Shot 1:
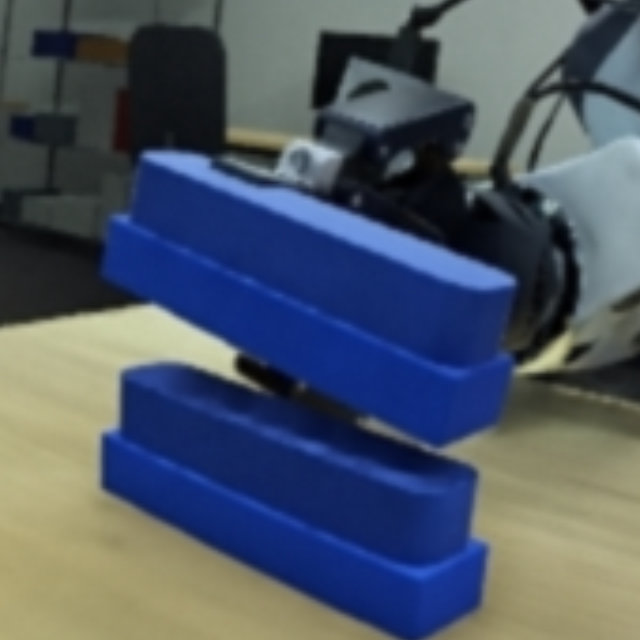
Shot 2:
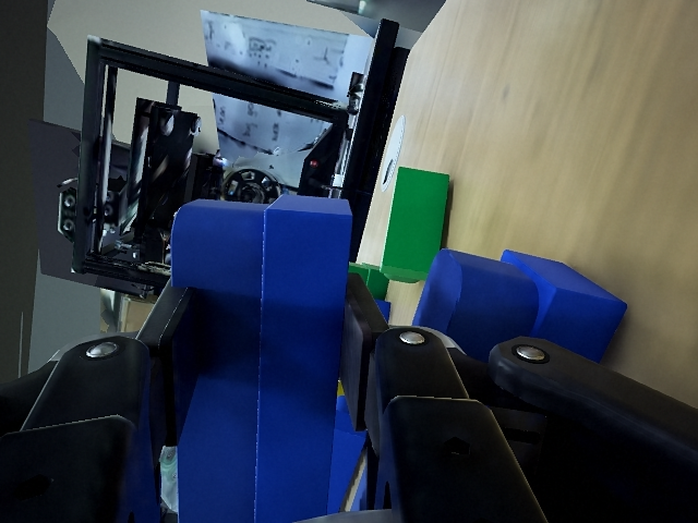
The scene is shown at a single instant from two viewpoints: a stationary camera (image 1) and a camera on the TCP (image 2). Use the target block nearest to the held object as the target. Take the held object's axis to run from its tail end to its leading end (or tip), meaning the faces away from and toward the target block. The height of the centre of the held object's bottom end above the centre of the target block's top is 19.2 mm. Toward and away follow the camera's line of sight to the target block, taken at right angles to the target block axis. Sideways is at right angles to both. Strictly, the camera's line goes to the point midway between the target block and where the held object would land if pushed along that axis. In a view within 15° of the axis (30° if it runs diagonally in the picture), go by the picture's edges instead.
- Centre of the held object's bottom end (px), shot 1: (281, 345)
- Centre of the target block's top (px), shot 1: (280, 417)
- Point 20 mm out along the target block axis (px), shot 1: (286, 348)
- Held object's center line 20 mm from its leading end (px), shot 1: (296, 278)
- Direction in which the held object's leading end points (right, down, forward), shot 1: [-0.26, 0.93, 0.25]
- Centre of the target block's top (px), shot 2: (388, 438)
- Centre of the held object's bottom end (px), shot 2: (331, 423)
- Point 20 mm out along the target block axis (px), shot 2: (324, 427)
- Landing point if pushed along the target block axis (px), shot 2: (394, 434)
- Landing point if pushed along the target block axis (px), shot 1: (276, 410)

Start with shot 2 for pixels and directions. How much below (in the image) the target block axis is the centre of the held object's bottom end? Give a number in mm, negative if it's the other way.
-1.5

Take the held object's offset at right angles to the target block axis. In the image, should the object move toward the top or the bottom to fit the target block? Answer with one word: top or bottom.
bottom

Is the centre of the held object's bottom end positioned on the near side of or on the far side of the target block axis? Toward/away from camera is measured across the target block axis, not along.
Near side

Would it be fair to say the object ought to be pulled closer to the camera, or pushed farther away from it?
pushed

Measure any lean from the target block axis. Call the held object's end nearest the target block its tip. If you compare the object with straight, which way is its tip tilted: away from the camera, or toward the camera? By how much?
Toward the camera, 6 degrees

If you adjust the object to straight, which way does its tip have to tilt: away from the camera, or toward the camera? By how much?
Away from the camera, 6 degrees

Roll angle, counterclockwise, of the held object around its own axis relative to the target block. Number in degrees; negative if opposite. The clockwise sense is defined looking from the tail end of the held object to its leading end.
4

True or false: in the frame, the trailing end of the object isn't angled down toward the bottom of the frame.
False

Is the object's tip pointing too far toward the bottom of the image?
No

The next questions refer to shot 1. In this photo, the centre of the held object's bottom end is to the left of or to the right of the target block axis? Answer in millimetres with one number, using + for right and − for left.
-1.2

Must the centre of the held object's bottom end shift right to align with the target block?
Yes
